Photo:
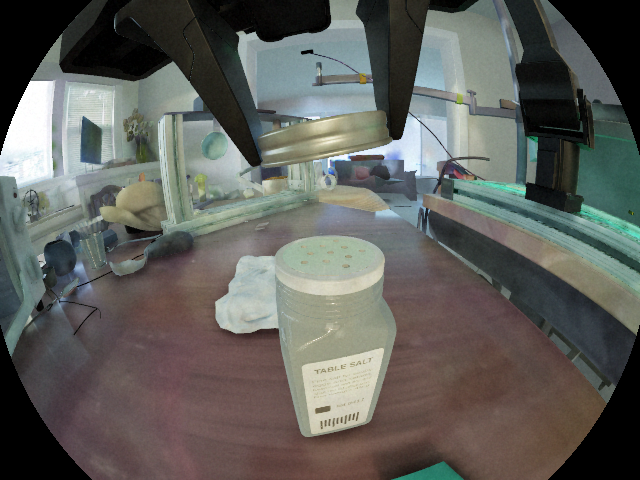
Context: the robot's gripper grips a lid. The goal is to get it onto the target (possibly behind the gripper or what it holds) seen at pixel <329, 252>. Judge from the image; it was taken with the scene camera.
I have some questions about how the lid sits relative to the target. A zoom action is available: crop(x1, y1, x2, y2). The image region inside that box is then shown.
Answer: crop(230, 130, 460, 360)
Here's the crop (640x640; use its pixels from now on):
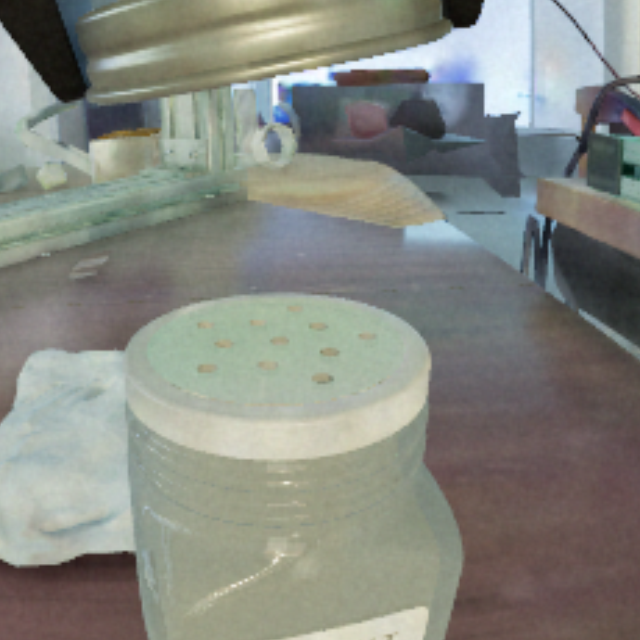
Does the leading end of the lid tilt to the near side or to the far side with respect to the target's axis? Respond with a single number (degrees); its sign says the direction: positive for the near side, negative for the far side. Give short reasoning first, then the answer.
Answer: If it were straight, the lid would be seen about 92° from end-on
It's seen about 84° from end-on
Its tail end leans 92 - 84 = 8° to the near side, so its leading end points to the far side
So: -8
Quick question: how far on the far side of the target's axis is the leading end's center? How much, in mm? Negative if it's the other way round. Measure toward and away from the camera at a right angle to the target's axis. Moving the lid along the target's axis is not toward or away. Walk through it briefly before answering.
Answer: Leading end at x=268, y=58, target at x=277, y=340
Gap along the axis ≈ 34.9 mm
Pushed straight on, it lands at x=274, y=325
Its miss has a component of 14.9 px to the far side
Scale that way ≈ 2.96 px/mm
Offset = 14.9 / 2.96 = 5.0 mm
So: 5.0
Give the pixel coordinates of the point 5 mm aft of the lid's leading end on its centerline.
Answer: x=260, y=18
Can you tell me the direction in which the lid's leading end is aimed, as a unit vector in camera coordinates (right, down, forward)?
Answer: [0.21, 0.86, 0.46]
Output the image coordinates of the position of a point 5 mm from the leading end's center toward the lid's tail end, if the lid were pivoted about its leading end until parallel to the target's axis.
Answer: x=267, y=18
